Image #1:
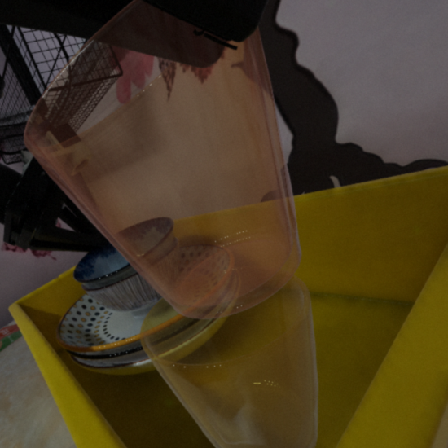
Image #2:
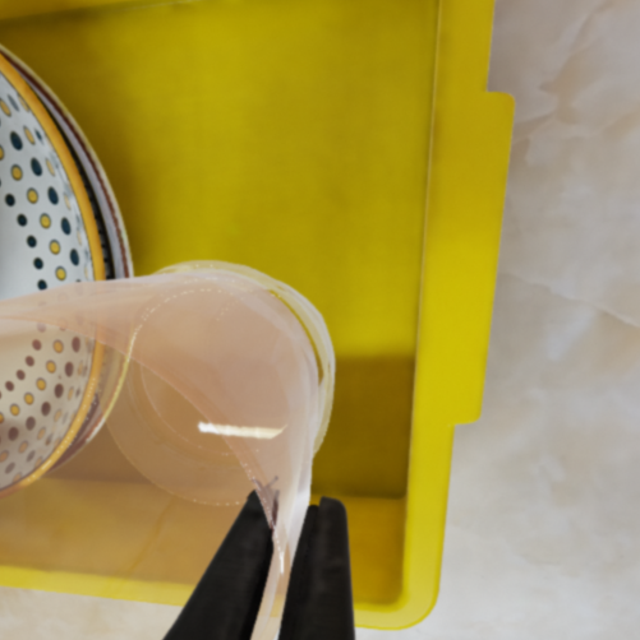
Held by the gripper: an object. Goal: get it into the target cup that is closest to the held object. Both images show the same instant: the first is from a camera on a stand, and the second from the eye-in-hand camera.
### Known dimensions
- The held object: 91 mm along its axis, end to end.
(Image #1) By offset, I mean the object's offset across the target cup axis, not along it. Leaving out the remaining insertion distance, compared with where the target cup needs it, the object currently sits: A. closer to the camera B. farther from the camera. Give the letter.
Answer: A
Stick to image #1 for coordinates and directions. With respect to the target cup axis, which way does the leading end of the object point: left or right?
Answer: Right
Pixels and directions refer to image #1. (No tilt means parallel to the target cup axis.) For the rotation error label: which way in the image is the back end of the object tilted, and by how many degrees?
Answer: Left, 8°
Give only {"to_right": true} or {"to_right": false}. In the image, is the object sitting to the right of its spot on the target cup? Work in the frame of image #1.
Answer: {"to_right": true}
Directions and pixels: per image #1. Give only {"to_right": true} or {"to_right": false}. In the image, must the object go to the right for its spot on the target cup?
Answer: {"to_right": false}
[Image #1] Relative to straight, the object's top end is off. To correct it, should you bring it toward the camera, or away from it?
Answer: away
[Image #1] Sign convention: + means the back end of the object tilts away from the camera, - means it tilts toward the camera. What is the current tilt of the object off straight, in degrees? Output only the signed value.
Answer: -4
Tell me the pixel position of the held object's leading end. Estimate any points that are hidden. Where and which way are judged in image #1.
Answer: (228, 274)
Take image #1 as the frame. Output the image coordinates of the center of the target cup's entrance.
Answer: (213, 306)
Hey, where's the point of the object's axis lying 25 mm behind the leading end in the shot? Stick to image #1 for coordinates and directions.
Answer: (205, 231)
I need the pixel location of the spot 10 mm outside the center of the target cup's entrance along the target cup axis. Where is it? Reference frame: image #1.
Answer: (207, 290)
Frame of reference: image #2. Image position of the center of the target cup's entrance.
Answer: (208, 392)
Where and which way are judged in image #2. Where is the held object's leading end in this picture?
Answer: (220, 377)
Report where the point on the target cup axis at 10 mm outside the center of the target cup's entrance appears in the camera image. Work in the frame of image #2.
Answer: (198, 398)
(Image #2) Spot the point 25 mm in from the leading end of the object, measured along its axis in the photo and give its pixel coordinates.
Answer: (191, 407)
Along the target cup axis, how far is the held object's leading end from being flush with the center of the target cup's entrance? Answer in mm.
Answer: 14.9 mm
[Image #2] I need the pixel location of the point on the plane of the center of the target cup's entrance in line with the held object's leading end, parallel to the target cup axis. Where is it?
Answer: (233, 368)
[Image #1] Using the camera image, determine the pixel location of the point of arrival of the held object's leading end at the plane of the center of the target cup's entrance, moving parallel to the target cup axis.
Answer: (237, 300)
